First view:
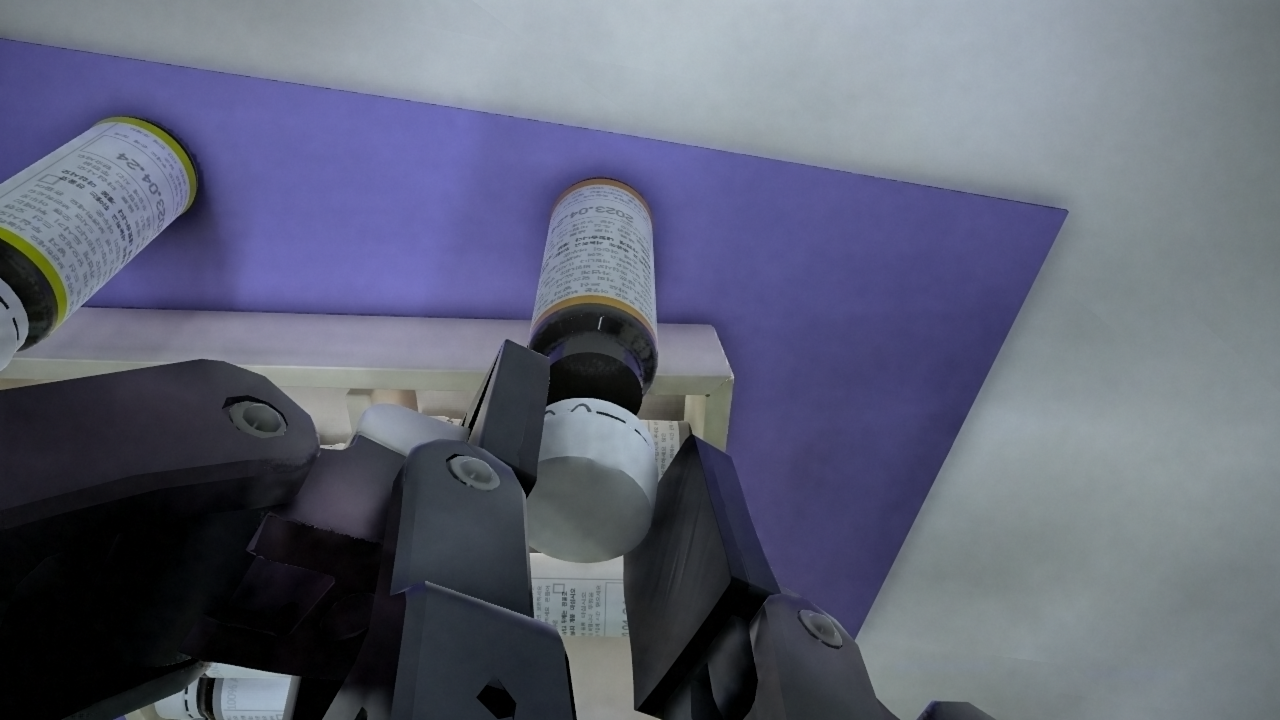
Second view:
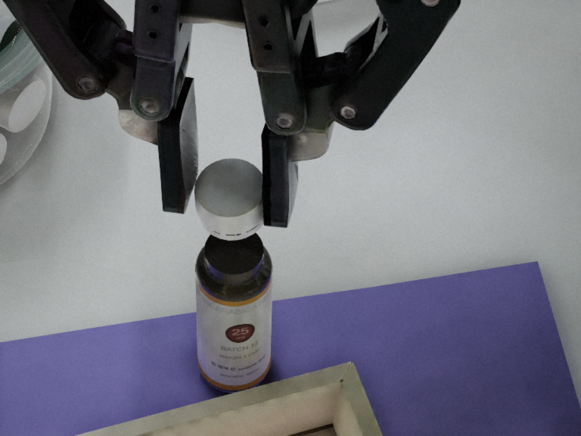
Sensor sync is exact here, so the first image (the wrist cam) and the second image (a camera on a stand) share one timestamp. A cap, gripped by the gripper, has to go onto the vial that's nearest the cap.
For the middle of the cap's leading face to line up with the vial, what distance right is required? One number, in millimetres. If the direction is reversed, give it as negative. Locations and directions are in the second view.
0
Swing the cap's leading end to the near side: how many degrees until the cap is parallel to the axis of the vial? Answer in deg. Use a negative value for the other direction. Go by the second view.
2
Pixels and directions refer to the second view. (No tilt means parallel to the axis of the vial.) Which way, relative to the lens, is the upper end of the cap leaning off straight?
Toward the lens
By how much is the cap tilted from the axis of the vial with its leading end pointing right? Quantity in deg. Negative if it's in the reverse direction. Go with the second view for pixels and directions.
4
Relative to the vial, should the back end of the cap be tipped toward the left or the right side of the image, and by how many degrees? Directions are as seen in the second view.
Toward the right side, 4 degrees
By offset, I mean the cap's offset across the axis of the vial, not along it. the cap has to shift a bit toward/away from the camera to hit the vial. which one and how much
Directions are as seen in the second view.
toward, 2 mm
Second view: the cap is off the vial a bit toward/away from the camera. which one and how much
away, 2 mm
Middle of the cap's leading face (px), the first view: (588, 450)
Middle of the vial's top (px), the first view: (589, 396)
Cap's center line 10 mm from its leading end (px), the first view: (580, 495)
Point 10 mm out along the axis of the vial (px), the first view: (587, 432)
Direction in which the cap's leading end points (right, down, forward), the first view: [0.06, -0.57, 0.82]
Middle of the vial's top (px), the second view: (234, 249)
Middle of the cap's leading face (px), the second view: (233, 211)
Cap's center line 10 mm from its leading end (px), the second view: (230, 193)
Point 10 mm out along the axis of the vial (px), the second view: (234, 231)
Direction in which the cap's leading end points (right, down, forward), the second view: [0.05, 0.54, 0.84]
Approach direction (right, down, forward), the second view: [-0.02, 0.56, 0.83]
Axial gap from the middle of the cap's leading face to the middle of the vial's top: 17 mm
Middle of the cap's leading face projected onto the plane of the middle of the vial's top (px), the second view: (233, 243)
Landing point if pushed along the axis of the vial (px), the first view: (592, 385)
